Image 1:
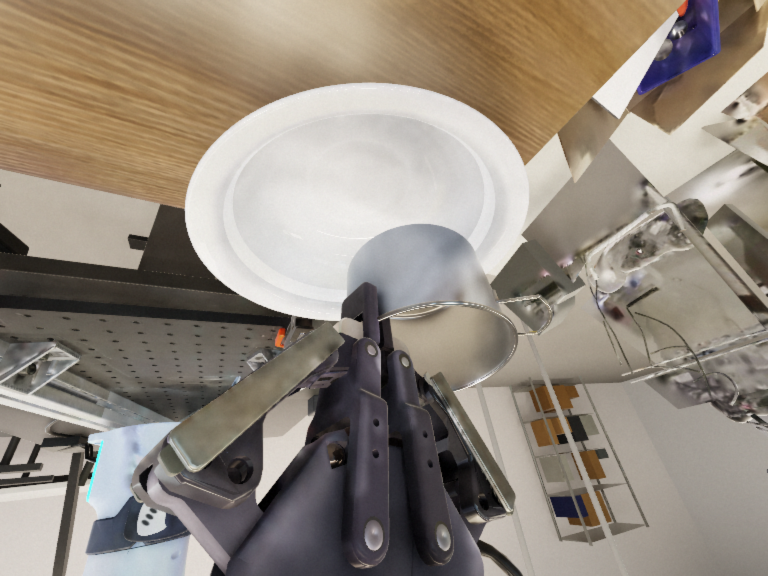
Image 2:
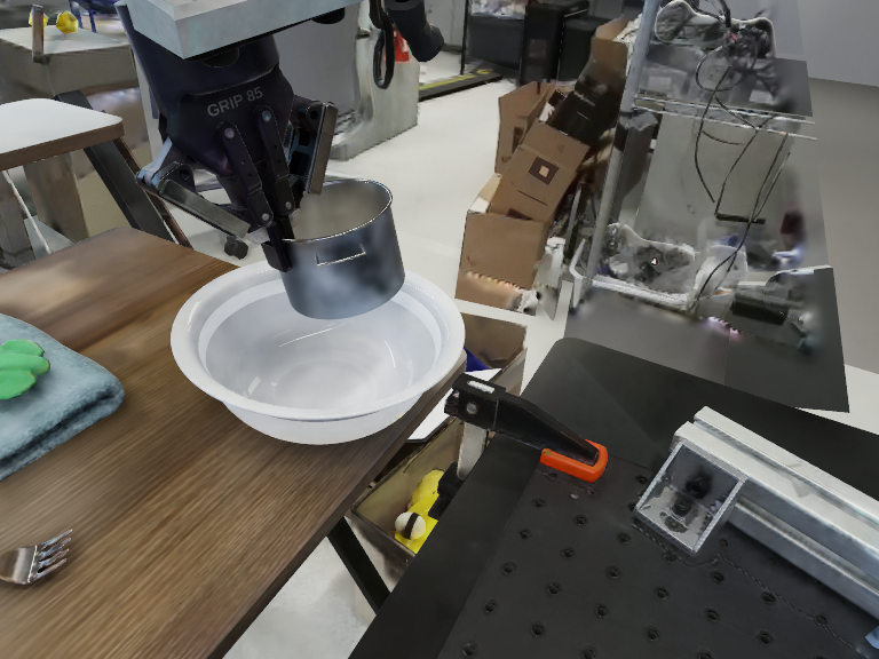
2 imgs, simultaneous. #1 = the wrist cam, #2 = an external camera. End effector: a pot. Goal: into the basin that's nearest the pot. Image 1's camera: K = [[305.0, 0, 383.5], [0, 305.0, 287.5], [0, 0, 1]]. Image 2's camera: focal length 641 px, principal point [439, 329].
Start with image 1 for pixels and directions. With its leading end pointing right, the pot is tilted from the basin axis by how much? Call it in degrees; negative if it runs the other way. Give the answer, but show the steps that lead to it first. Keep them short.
Leading end at [412, 277]
50 mm back along its center line: [424, 336]
If it were straight, that would be at [425, 344]
The difference has a component of 1.6 px left
At about 1.67 px/mm, that's 1.6 / 1.67 = 1.0 mm
Its tail end leans asin(1.0 / 50) = 1° that way, so its leading end points right
So: 1

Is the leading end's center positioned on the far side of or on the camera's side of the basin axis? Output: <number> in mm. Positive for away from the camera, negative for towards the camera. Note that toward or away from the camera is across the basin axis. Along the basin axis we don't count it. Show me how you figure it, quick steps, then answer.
Image 1: leading end at [412, 277], basin at [364, 254]
Image 2: leading end at [347, 285], basin at [325, 323]
Let g be the gap along the axis, d the offset away from image 1's camera, and s the offset to the right in image 1
s ≈ 30.0 mm
In image 1 it looks 18.8 mm out along the axis: 0.79 g + 0.61 d - 0.06 s = 18.8
In image 2 it looks 17.2 mm across the axis (right is positive): 1.0 d + 0.08 s = 17.2
Solving: g = 14.6 mm, d = 14.8 mm
So: 14.8

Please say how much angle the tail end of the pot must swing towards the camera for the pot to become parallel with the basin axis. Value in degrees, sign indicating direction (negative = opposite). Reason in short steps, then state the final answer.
If it were straight, the pot would be seen about 58° from end-on
It's seen about 45° from end-on
Its tail end leans 58 - 45 = 13° towards the camera, so its leading end points away from the camera
So: -13
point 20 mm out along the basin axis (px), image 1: [367, 279]
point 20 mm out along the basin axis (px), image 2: [325, 299]
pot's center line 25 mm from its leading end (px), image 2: [339, 257]
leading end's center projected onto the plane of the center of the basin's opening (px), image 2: [347, 301]
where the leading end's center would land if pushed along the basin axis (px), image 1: [408, 260]

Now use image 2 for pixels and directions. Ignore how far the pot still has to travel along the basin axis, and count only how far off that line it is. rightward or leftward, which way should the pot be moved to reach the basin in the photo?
leftward

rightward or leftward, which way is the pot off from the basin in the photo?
rightward
